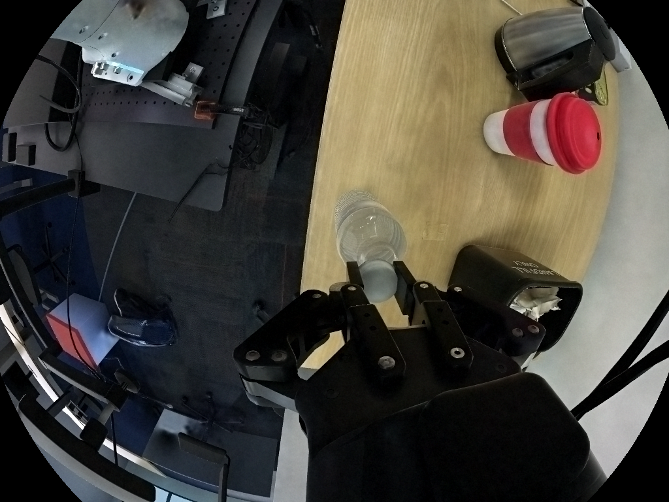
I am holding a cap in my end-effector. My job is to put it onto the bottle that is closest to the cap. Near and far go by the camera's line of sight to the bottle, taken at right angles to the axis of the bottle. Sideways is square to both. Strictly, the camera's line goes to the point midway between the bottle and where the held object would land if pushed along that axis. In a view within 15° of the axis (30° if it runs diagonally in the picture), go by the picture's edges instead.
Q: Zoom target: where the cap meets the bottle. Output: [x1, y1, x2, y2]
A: [320, 220, 420, 320]
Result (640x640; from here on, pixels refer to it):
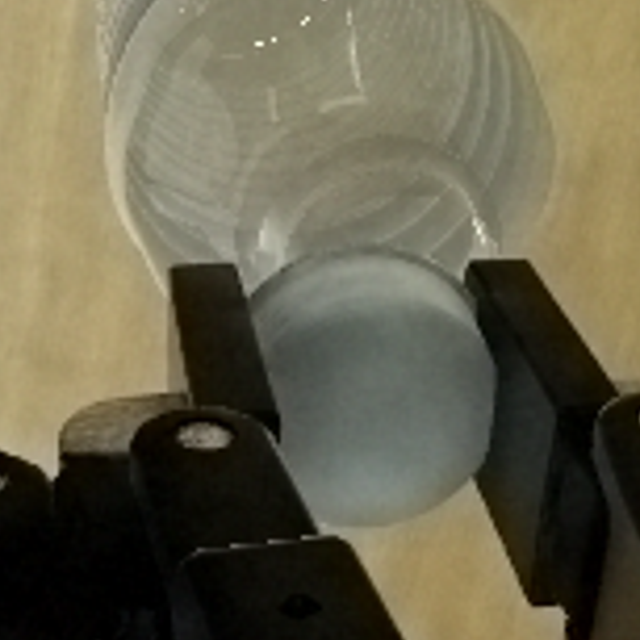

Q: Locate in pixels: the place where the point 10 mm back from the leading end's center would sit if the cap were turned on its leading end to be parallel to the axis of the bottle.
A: (371, 412)

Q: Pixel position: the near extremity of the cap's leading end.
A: (307, 252)

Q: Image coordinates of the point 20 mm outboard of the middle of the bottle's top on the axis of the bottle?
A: (421, 348)

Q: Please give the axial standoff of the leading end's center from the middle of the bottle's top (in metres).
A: 0.019 m

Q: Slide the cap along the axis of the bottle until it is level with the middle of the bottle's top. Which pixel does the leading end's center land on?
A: (327, 288)

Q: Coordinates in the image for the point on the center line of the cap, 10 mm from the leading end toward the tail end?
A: (371, 412)

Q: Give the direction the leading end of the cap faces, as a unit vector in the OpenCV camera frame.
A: [-0.02, -0.37, 0.93]

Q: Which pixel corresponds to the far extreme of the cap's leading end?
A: (397, 471)

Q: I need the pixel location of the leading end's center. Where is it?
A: (354, 366)

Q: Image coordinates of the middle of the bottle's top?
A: (386, 270)

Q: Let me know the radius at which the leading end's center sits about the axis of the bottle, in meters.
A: 0.007 m
